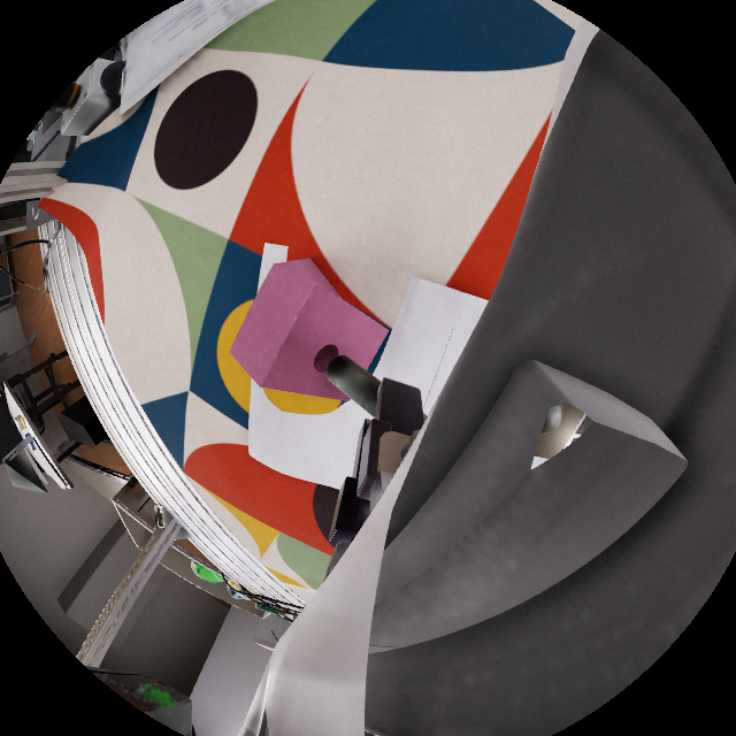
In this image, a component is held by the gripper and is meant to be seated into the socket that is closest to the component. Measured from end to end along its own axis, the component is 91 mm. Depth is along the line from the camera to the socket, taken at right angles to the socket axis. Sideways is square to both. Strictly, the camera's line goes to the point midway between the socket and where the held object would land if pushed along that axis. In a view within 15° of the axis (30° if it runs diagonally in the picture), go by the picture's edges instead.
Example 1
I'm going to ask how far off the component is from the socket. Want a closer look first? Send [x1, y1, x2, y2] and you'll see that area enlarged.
[290, 310, 410, 430]
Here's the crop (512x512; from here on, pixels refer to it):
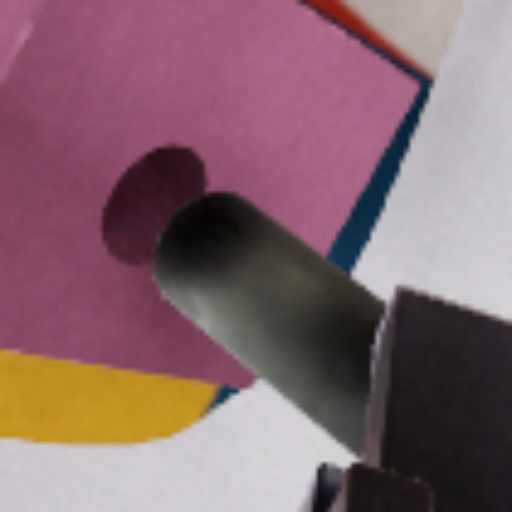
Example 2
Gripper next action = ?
Tilt the component's rear end 2 degrees up in the image and 4 degrees toward the camera, pivoting on its leading end. Move the component 2 mm toward the camera. Then push it straight in.
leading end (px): (183, 229)
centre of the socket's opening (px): (156, 206)
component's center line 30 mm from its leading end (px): (360, 370)
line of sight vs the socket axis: 51 degrees
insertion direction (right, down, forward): [-0.71, -0.47, 0.52]
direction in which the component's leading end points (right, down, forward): [-0.71, -0.52, 0.47]
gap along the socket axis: 4 mm
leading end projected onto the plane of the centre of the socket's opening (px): (161, 214)
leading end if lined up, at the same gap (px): (177, 221)
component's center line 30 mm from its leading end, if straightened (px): (360, 357)
